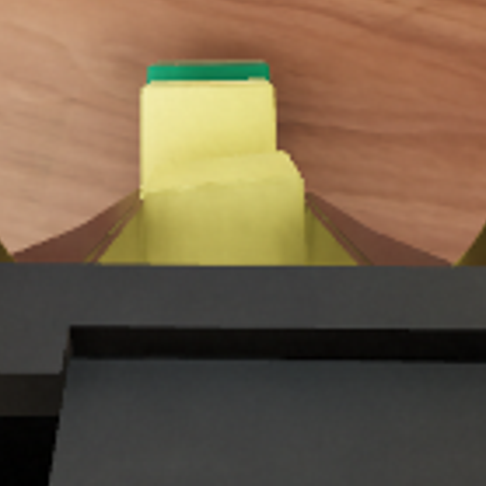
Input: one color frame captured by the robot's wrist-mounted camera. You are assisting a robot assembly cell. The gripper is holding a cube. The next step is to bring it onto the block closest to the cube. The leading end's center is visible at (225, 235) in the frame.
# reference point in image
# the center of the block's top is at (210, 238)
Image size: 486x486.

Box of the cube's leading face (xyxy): [150, 150, 303, 325]
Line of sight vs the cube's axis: 13°
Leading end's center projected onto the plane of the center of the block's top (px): (225, 233)
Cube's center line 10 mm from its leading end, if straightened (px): (226, 248)

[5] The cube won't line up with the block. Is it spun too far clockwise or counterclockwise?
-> It's spun 4° too far counterclockwise.

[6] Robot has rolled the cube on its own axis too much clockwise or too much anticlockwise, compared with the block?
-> anticlockwise

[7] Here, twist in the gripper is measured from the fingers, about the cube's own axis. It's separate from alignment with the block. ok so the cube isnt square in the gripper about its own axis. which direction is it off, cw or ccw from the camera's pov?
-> ccw

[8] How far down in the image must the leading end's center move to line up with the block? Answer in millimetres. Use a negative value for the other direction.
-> +1.0

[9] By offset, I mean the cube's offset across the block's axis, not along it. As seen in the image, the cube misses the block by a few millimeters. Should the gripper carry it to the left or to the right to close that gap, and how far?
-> To the left, 3.0 mm
